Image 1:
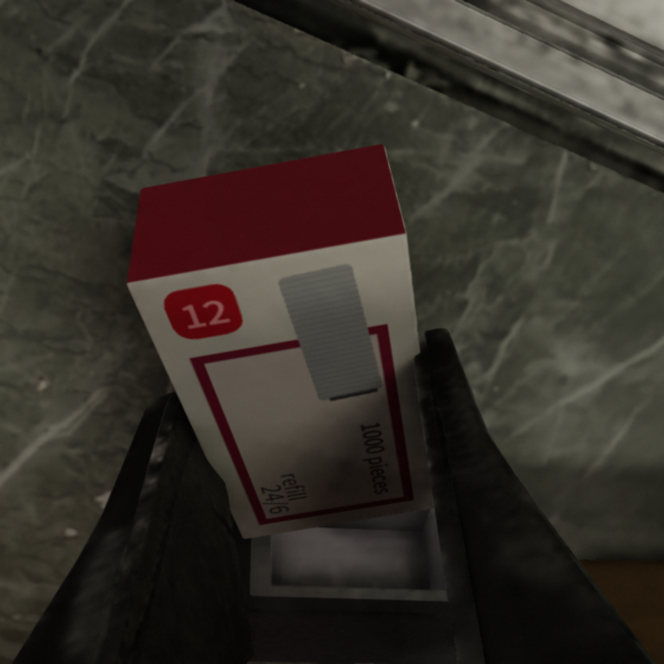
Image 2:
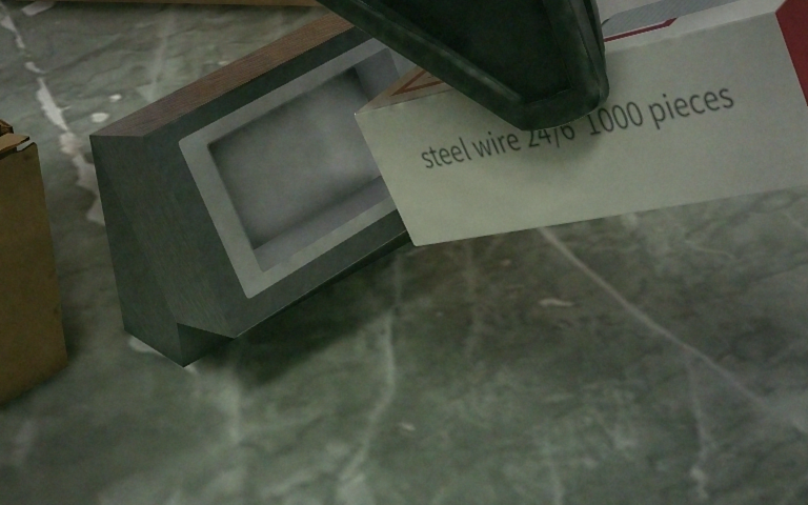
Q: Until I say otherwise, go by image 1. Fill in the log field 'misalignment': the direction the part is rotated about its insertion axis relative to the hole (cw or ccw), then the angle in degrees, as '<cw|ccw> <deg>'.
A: ccw 2

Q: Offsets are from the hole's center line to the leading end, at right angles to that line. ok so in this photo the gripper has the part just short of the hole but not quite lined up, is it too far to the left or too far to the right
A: too far to the left

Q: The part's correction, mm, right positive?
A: 8.2 mm

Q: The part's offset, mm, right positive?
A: -8.2 mm

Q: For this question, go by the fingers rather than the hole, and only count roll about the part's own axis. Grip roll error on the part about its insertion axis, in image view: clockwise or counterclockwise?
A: counterclockwise

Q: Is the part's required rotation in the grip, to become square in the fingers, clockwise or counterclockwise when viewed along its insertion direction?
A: Clockwise

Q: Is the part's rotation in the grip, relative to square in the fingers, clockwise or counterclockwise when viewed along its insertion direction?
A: Counterclockwise

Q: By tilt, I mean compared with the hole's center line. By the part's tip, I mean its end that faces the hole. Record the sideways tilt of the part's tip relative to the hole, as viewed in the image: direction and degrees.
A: Right, 16°

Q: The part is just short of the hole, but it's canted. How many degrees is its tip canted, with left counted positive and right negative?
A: -16°

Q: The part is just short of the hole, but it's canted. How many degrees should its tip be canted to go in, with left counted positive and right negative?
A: +16°

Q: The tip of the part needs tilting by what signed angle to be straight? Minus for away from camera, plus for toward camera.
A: +8°

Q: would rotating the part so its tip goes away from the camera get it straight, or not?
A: no

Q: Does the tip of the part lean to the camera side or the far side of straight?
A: It leans to the far side, by 8°.

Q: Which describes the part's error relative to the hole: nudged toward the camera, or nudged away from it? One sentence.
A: It's nudged toward the camera.

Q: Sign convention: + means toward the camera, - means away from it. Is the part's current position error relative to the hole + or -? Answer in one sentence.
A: The error is +.

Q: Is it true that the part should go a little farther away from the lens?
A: Yes
